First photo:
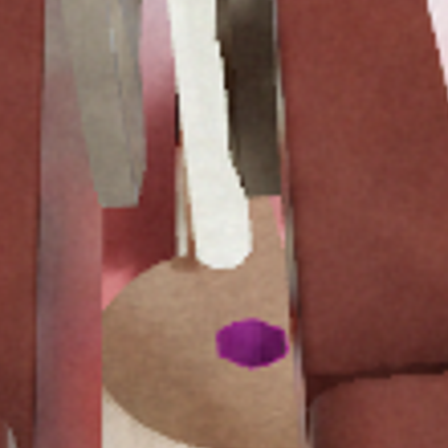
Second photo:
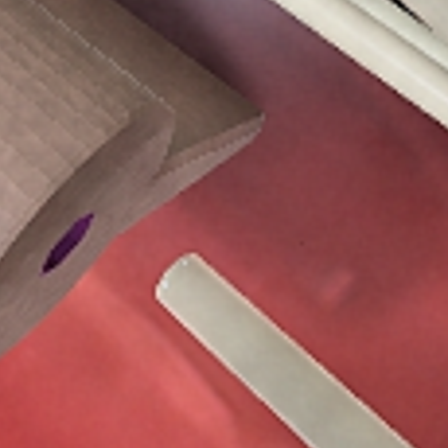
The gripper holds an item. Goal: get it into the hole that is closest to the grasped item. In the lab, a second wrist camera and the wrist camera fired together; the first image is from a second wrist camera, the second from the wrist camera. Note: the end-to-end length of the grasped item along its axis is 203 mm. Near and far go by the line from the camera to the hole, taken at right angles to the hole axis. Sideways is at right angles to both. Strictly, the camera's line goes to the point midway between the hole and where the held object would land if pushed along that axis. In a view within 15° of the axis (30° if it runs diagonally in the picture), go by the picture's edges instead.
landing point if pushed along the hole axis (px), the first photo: (222, 319)
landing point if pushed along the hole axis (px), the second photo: (100, 212)
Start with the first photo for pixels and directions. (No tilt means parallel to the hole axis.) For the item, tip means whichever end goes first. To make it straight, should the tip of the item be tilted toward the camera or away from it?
The tip should be tilted 14.6° toward the camera.
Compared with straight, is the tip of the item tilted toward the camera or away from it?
The tip is tilted 14.6° away from the camera.
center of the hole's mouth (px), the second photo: (68, 243)
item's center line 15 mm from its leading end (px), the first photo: (213, 138)
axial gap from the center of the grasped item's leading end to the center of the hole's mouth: 8.6 mm
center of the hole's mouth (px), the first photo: (252, 343)
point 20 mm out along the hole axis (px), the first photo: (255, 166)
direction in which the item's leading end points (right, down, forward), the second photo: [-0.64, -0.50, 0.58]
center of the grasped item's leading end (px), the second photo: (176, 276)
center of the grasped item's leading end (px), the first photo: (223, 246)
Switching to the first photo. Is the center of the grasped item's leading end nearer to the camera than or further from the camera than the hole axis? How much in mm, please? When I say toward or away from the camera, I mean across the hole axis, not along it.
3.4 mm further
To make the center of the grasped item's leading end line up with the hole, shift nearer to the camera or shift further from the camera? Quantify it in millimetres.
3.4 mm nearer
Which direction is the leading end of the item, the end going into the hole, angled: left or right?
right
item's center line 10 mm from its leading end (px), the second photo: (264, 358)
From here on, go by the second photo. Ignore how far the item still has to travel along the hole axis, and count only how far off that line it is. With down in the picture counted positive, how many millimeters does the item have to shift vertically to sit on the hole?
3.8 mm
